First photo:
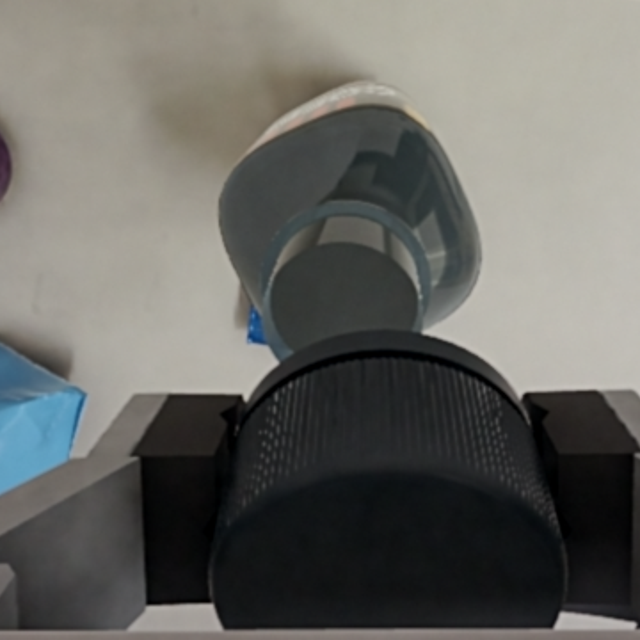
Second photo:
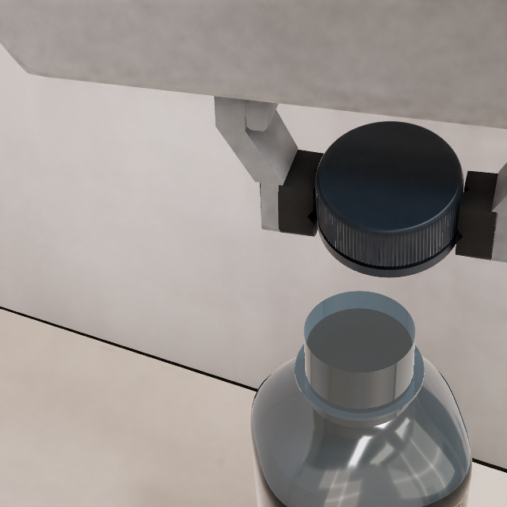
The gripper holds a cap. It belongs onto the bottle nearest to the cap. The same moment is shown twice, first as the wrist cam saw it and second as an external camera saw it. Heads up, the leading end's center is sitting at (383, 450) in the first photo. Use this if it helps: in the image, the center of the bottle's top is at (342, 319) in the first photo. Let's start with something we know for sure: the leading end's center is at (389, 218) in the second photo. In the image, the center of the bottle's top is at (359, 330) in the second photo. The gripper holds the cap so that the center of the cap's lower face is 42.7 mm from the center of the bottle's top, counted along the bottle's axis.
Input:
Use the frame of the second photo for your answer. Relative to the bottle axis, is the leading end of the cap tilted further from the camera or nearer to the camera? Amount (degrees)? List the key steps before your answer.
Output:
If it were straight, the cap would be seen about 48° from end-on
It's seen about 38° from end-on
Its rear end leans 48 - 38 = 10° nearer to the camera, so its leading end points further from the camera
So: 10° further
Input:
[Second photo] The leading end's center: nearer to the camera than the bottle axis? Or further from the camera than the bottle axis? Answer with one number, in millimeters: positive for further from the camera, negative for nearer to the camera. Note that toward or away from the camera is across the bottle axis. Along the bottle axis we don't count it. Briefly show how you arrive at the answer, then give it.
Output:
The second photo: leading end at (389, 218), bottle at (359, 330)
The first photo: leading end at (383, 450), bottle at (342, 319)
Let g be the gap along the axis, d the offset away from the second photo's camera, and s the offset to the right in the second photo
s ≈ 8.0 mm
In the second photo it looks 30.3 mm out along the axis: 0.68 g + 0.73 d - 0.01 s = 30.3
In the first photo it looks 16.0 mm out along the axis: 0.46 g - 0.85 d - 0.25 s = 16.0
Solving: g = 42.6 mm, d = 1.9 mm
So: 1.9
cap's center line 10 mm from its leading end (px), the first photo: (385, 521)
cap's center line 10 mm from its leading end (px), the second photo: (389, 195)
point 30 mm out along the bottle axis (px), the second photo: (359, 256)
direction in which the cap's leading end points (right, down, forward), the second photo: [0.09, 0.59, 0.80]
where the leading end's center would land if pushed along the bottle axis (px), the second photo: (386, 326)
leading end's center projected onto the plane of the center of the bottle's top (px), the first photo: (379, 304)
